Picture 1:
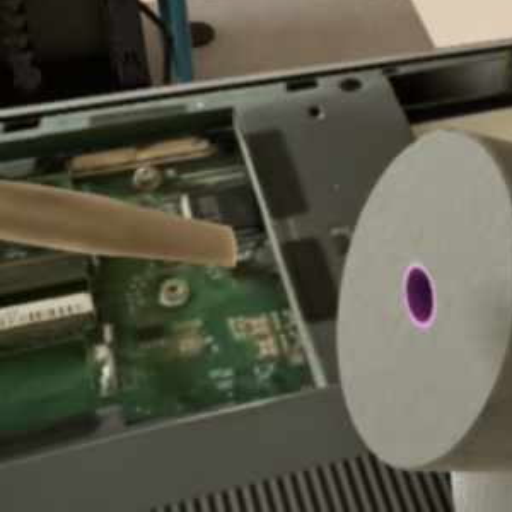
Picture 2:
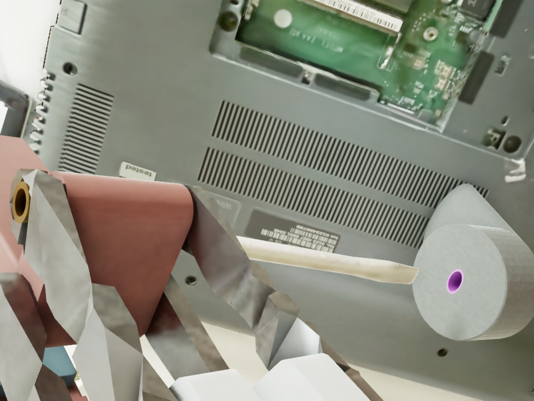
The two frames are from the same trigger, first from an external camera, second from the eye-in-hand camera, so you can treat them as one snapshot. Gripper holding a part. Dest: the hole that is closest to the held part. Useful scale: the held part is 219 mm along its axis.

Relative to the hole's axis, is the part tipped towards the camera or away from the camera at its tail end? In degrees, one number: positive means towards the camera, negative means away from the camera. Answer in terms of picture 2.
+1
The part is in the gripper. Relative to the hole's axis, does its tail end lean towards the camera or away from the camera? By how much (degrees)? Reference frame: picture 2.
Towards, 1 degree
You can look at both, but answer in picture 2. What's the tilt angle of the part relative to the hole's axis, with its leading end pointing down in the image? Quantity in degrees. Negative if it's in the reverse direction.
+5
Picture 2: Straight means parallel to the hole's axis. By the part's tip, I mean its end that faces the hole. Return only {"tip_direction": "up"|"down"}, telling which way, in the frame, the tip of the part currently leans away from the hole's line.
{"tip_direction": "down"}
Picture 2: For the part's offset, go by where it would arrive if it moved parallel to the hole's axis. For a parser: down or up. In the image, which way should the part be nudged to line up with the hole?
down
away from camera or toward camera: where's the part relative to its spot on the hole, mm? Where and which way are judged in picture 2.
toward camera, 2.9 mm
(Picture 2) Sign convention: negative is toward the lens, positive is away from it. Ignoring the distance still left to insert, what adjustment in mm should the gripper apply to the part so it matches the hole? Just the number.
2.9
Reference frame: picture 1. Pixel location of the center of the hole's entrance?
(419, 294)
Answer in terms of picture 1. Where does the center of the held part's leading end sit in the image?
(233, 246)
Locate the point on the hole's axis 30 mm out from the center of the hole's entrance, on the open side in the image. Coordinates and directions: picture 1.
(215, 269)
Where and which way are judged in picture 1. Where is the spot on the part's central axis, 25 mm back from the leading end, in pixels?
(24, 213)
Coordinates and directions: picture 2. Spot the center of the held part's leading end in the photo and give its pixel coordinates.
(414, 276)
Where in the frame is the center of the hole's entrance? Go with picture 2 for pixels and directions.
(454, 281)
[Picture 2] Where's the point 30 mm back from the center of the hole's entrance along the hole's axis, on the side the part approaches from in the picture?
(404, 280)
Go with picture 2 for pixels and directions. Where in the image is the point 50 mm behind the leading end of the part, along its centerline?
(314, 261)
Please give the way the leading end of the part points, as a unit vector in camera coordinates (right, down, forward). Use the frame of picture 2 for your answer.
[0.82, 0.17, 0.54]
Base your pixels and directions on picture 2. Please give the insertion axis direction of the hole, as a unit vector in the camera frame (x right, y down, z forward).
[0.83, 0.09, 0.54]
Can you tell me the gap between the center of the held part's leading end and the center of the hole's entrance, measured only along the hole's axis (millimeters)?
27.7 mm
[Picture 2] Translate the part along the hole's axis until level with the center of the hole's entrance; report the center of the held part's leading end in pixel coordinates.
(460, 277)
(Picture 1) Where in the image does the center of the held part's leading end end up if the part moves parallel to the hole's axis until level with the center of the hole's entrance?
(418, 272)
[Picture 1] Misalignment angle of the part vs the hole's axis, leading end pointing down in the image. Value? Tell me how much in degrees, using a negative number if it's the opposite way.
+1
